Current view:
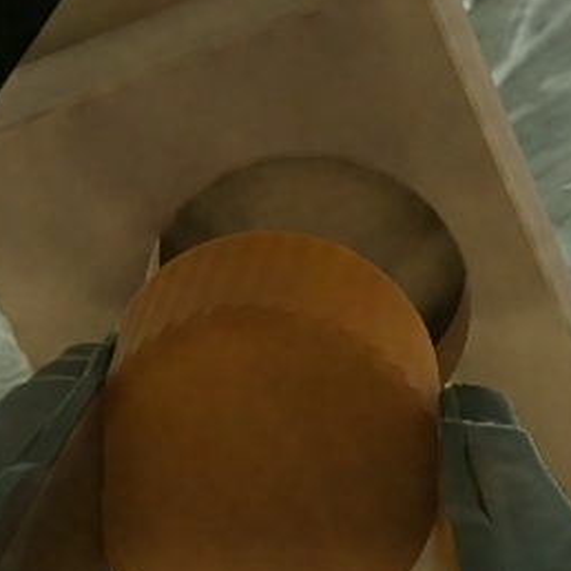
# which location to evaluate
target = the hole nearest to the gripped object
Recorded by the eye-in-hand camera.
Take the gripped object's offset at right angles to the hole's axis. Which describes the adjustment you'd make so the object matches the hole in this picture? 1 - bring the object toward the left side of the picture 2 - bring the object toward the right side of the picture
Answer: 2
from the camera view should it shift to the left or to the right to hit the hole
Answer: to the right
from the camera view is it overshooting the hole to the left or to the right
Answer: to the left
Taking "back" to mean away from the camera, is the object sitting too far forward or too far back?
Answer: too far back
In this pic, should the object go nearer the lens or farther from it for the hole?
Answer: Nearer
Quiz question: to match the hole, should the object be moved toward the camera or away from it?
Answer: Toward it
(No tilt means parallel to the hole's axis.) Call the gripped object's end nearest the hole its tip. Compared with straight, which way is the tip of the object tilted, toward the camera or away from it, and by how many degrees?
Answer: Away from the camera, 3.5°
